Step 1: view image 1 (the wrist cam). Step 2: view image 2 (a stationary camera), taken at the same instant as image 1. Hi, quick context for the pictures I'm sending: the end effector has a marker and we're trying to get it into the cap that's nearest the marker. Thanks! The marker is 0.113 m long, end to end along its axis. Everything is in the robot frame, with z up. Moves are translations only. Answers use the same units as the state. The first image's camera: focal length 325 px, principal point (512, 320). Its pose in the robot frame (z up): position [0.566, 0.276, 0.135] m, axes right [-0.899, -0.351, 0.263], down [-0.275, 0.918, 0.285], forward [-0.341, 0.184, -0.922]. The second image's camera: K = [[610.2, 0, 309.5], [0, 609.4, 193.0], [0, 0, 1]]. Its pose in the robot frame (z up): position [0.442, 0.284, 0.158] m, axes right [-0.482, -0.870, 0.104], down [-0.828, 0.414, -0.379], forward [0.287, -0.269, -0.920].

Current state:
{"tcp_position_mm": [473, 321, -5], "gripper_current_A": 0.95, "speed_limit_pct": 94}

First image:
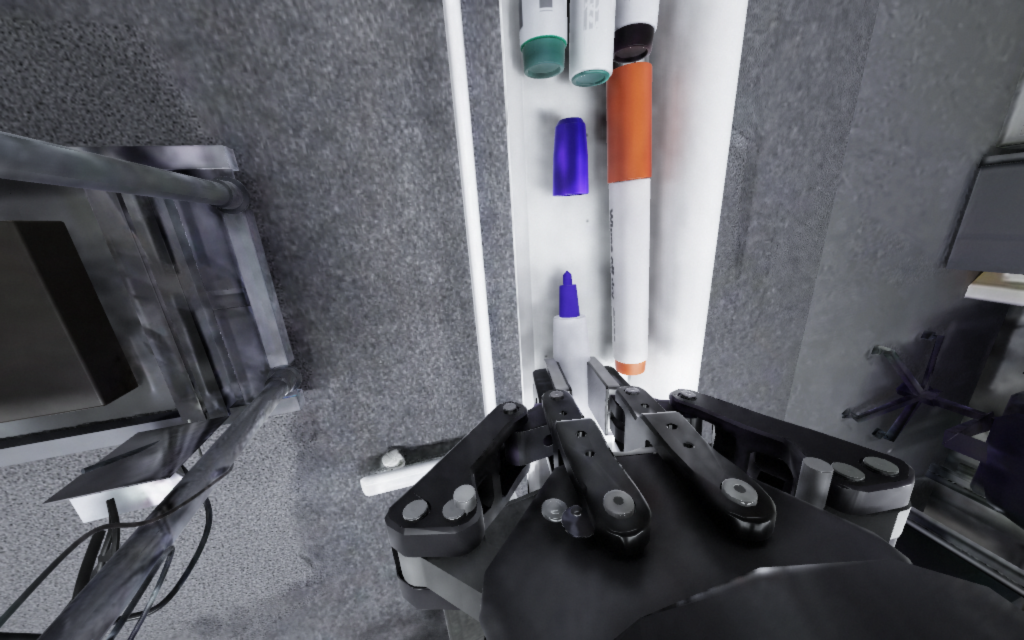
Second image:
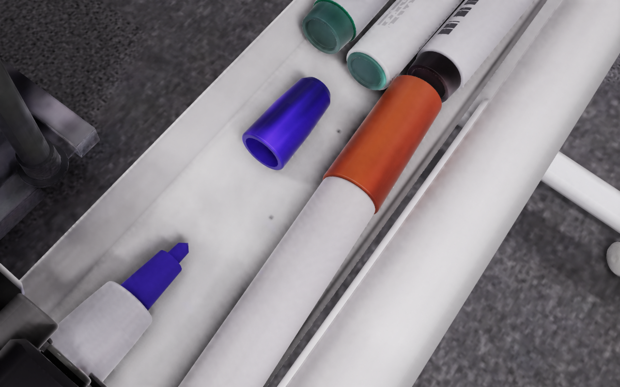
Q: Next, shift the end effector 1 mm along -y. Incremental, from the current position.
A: [0, -1, 0]
